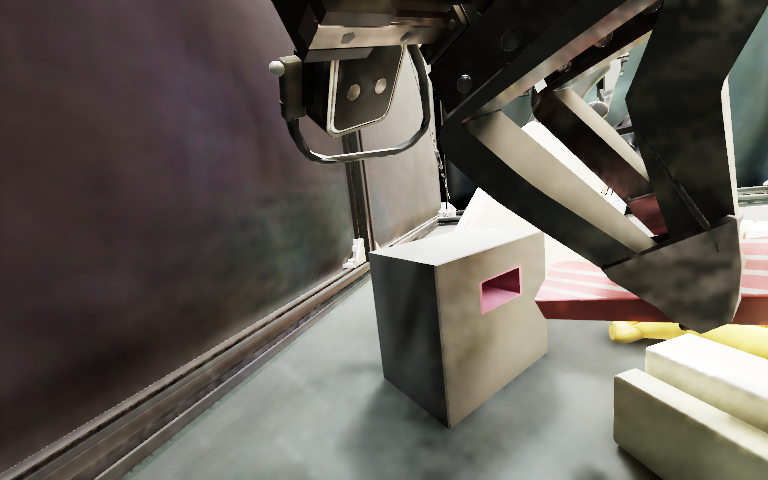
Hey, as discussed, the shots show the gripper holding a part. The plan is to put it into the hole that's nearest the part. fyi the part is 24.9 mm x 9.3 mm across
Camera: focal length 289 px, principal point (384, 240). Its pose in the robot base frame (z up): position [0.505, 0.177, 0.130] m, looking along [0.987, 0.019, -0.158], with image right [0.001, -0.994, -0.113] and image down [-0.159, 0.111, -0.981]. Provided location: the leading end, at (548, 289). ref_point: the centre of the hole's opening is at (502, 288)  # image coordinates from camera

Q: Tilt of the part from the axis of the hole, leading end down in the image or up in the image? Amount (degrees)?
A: Down, 14.4 deg

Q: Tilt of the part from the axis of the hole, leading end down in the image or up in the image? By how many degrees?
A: Down, 14.4 deg

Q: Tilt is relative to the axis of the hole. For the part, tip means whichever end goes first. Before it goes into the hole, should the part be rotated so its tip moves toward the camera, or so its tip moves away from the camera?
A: It should be rotated so its tip moves toward the camera.

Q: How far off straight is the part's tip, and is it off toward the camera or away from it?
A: 3.6°, away from the camera

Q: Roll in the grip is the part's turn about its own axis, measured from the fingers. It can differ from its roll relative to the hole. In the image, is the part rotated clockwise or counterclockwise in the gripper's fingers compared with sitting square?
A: counterclockwise

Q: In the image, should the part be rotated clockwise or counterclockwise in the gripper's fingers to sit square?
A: clockwise

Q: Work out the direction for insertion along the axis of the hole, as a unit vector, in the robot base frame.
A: [0.82, 0.57, 0.00]

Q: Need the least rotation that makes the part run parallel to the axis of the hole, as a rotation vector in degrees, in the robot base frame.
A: [8, -12, -2]

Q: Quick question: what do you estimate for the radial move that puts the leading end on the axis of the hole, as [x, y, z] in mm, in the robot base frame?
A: [0.3, -0.4, -4.3]

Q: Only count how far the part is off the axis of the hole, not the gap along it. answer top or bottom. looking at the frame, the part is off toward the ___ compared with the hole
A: top

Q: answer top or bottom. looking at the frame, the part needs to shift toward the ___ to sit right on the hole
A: bottom

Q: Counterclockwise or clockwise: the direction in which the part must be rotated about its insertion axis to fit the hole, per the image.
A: clockwise
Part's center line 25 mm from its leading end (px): (624, 285)
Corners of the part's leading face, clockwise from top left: (552, 262), (562, 279), (543, 319), (532, 300)
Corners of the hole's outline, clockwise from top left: (481, 283), (519, 267), (520, 293), (483, 312)
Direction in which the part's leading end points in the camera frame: [-0.55, 0.19, 0.81]
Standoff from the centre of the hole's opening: 20.9 mm
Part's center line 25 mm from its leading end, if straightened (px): (626, 305)
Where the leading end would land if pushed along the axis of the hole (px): (501, 280)
